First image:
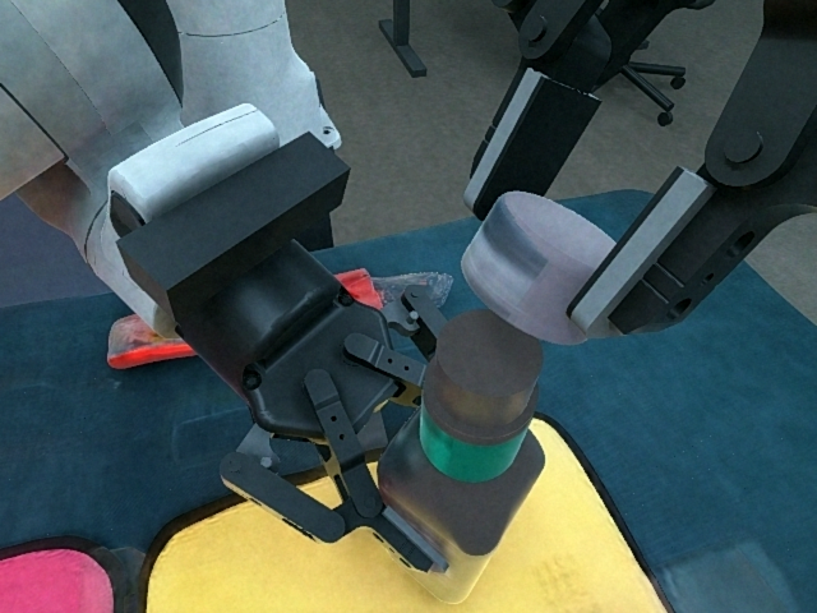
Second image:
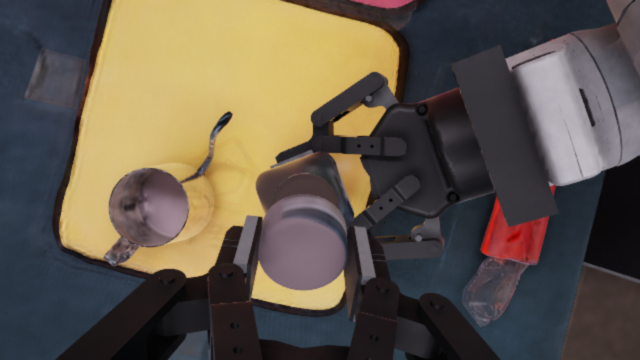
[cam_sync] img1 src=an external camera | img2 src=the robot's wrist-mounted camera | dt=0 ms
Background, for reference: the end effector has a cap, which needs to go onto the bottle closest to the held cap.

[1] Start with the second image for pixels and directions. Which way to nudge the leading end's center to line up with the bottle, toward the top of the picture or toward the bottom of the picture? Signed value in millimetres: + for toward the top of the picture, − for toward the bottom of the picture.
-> 8.2
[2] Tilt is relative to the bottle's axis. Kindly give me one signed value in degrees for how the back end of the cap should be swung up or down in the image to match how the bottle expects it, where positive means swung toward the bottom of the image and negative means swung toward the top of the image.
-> -26°
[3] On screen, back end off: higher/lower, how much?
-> Lower, 26°
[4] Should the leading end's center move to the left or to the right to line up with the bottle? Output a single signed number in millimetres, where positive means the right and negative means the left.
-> 0.3
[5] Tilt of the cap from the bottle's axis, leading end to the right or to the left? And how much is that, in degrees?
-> Right, 1°
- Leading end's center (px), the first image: [525, 293]
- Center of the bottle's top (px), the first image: [489, 349]
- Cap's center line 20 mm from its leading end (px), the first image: [568, 232]
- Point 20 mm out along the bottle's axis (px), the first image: [500, 306]
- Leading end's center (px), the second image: [304, 230]
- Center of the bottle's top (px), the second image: [305, 209]
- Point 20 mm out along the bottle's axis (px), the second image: [304, 213]
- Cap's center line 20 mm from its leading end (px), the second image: [302, 256]
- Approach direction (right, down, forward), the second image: [-0.02, -0.01, 1.00]
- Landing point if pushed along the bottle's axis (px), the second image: [304, 225]
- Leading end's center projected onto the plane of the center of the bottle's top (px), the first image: [511, 338]
